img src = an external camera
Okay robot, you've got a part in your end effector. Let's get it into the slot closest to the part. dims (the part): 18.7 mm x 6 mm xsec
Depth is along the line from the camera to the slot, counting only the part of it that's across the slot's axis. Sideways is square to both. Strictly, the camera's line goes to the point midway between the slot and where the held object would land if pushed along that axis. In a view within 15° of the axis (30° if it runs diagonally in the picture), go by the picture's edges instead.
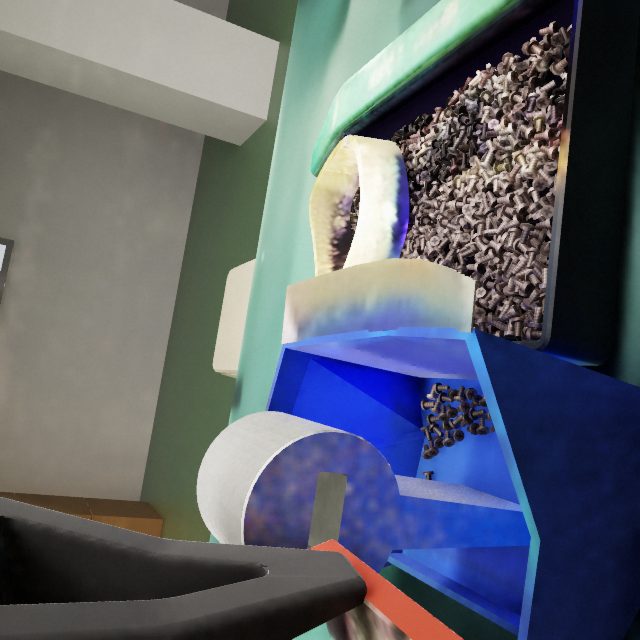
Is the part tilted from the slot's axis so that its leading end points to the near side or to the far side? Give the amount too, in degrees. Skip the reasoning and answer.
3.7 degrees to the far side

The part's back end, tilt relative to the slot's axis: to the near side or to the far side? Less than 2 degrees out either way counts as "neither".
near side

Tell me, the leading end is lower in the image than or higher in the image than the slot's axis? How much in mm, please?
10.4 mm lower

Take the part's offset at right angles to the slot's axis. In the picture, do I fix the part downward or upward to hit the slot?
Fix it upward in the picture.

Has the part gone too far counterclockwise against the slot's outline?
Yes

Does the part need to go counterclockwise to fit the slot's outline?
No

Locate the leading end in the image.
(331, 586)

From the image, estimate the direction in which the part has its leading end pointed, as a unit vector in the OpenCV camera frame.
[-0.35, 0.04, 0.94]

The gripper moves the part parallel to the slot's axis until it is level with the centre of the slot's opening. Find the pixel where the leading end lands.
(313, 572)
